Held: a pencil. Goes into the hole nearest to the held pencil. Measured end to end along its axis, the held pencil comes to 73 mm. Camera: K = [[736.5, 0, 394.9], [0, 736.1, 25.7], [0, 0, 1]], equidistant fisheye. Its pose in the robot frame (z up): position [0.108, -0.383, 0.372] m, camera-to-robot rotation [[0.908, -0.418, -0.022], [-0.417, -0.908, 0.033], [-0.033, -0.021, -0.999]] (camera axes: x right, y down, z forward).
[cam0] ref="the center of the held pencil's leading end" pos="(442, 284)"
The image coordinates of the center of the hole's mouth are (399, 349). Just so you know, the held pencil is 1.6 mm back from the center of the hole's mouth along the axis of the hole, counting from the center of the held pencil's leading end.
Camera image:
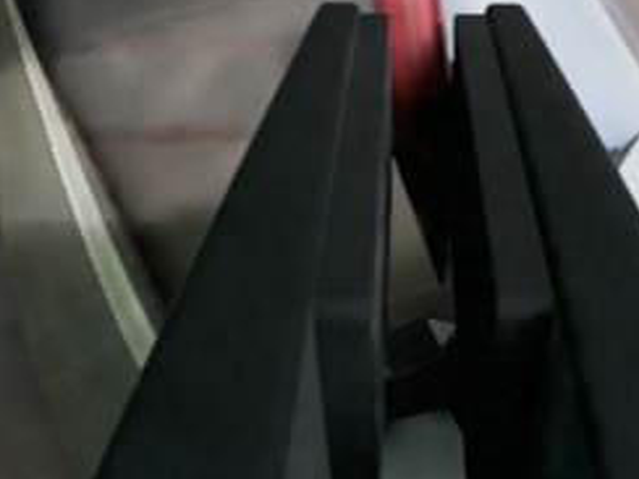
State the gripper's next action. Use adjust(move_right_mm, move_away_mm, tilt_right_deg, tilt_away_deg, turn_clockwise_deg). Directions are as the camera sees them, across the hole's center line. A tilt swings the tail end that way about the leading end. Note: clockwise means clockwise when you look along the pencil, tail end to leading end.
adjust(-6.9, -8.2, -17, 7, 0)

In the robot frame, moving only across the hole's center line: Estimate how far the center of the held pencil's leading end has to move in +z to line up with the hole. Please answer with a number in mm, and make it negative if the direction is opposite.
+9.2

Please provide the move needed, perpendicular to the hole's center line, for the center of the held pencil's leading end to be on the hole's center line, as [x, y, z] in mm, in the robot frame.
[-5.5, 0.0, 9.2]

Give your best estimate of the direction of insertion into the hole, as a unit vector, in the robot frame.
[0.00, -1.00, 0.00]

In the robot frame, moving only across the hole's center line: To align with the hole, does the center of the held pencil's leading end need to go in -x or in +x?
-x
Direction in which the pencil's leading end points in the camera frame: [0.13, 0.99, 0.04]
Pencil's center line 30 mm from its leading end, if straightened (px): (324, 33)
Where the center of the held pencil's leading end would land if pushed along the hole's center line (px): (448, 296)
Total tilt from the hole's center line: 18 degrees
